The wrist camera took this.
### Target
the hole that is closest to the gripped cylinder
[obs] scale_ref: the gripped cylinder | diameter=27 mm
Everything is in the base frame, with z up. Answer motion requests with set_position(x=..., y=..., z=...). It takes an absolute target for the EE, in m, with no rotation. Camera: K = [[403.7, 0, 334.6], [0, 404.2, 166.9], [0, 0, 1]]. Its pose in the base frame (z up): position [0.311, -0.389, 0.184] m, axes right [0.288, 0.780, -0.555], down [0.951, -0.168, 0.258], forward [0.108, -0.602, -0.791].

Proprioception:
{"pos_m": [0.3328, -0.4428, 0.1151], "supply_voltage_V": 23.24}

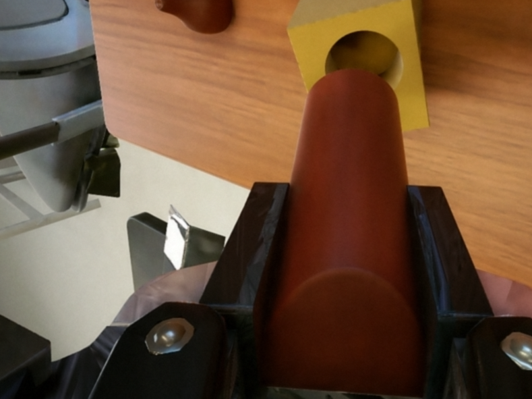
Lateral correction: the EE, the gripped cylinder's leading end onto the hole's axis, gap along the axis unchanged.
set_position(x=0.3357, y=-0.4410, z=0.1127)
